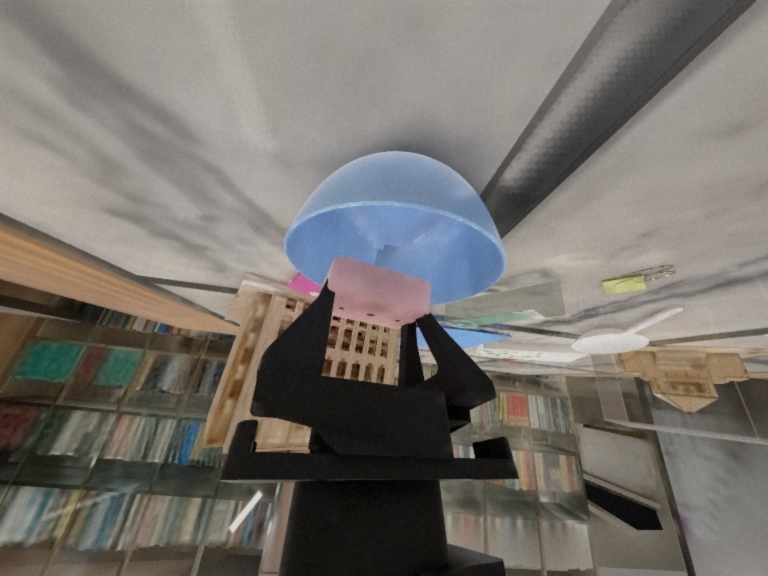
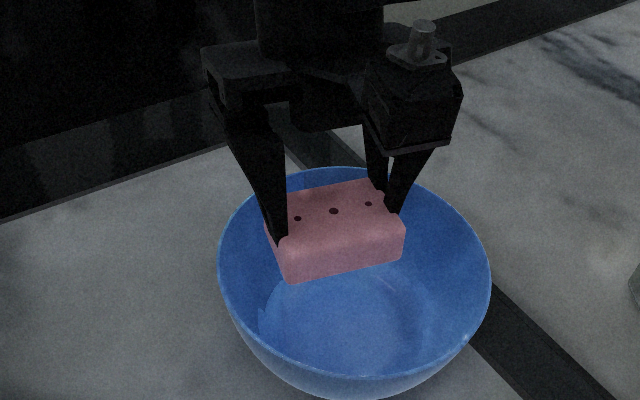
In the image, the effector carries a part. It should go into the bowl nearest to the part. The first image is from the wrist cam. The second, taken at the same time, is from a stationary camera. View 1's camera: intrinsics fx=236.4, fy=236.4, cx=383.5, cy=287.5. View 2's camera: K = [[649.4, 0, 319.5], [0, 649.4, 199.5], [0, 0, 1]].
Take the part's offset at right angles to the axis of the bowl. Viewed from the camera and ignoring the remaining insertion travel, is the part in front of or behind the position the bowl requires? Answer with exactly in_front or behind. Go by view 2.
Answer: in_front

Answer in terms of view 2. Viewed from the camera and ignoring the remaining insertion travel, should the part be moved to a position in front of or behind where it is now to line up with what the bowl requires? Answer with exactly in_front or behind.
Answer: behind

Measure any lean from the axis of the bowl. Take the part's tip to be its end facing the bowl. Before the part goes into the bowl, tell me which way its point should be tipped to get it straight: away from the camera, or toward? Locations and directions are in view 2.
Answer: Away

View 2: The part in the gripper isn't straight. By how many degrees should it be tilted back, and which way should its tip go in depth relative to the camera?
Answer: 3°, tip away from the camera

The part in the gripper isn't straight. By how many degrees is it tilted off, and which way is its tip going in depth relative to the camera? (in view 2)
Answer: 3°, tip toward the camera

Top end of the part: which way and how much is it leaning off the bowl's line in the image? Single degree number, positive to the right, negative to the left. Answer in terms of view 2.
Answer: -2°

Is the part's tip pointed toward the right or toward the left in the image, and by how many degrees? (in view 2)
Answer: Toward the right, 2°

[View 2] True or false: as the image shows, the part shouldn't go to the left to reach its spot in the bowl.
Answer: True

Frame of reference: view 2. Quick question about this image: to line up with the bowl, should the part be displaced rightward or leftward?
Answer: It should be displaced rightward.

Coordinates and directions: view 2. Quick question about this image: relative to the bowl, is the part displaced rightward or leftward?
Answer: It's displaced leftward.
